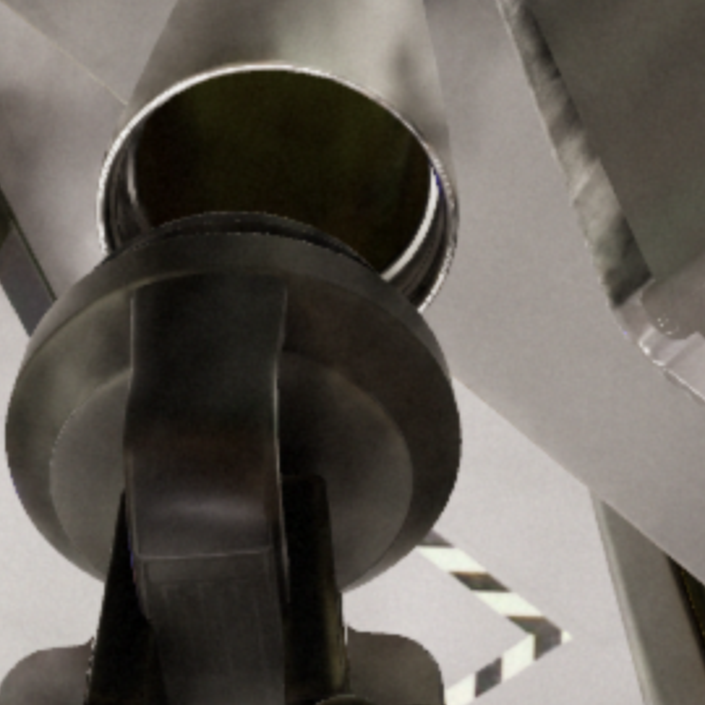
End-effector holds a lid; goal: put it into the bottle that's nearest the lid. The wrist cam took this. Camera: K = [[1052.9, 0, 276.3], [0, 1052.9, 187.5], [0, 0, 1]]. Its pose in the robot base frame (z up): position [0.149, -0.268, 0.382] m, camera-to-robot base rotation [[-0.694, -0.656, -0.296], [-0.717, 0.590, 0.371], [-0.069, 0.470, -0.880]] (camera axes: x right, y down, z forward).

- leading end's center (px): (238, 350)
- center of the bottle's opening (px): (274, 230)
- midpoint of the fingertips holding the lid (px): (229, 524)
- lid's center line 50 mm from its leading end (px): (228, 558)
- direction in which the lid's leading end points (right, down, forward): [0.00, -0.48, 0.88]
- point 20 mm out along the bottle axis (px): (266, 284)
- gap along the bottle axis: 24.5 mm
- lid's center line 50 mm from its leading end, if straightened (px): (204, 555)
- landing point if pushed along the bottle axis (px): (250, 279)
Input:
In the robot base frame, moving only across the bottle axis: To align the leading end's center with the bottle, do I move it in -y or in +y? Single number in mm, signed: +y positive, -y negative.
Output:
-12.1
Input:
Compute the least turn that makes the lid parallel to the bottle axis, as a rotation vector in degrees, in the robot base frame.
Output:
[-3, 3, 0]
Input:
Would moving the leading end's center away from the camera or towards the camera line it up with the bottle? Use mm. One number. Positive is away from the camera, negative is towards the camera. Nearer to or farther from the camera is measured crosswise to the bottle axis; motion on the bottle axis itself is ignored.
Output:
-12.7
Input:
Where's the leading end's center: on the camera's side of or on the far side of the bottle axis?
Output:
far side
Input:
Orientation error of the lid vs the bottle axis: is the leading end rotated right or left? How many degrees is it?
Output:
left, 4 degrees
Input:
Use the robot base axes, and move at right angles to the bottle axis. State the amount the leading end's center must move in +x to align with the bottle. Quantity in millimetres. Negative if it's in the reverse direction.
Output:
5.2
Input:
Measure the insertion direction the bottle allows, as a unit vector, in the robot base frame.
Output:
[0.00, 0.00, -1.00]
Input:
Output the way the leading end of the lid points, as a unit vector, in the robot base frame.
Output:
[0.06, 0.05, -1.00]
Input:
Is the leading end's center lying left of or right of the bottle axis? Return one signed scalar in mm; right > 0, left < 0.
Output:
-3.4
